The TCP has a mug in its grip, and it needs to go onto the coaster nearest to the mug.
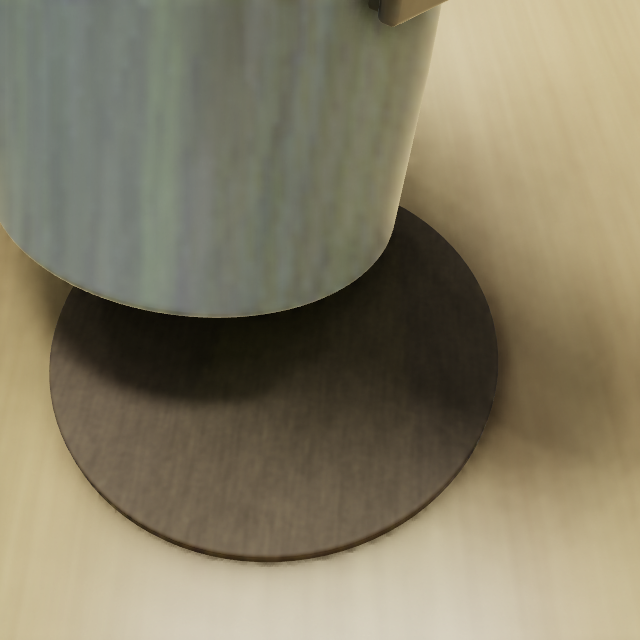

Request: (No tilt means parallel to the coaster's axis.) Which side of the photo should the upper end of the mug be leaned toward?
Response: The left.
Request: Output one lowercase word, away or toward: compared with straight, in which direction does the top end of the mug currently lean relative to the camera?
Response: away
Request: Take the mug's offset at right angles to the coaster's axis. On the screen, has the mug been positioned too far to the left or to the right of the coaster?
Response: It has been positioned too far to the left.
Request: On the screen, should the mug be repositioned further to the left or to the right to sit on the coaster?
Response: It should be repositioned further to the right.
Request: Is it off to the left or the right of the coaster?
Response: left
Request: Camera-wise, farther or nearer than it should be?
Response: Farther
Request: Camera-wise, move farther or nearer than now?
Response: Nearer
